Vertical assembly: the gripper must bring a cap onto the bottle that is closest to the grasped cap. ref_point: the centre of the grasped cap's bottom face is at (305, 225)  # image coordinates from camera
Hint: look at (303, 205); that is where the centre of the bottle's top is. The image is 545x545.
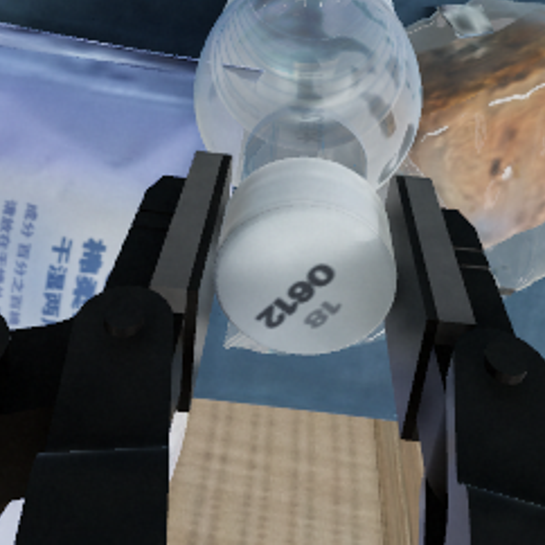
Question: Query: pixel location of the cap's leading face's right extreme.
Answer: (387, 228)

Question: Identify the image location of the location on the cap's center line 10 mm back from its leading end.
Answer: (304, 262)

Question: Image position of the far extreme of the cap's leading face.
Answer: (303, 291)

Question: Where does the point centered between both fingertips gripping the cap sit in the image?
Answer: (306, 227)

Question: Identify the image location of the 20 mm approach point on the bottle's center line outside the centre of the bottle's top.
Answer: (301, 282)

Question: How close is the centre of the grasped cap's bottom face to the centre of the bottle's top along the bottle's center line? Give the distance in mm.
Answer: 2.7 mm

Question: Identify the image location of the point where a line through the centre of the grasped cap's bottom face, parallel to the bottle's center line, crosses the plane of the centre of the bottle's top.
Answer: (305, 215)

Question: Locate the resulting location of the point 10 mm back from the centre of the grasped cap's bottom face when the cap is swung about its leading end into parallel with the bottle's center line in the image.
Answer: (304, 262)

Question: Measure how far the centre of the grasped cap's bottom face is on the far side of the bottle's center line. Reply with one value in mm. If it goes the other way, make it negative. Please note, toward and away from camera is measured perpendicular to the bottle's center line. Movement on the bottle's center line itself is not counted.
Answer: 2.3

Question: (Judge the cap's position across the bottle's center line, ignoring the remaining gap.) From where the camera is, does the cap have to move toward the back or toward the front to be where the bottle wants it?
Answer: front

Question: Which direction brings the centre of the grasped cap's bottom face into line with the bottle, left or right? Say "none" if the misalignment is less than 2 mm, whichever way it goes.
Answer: none
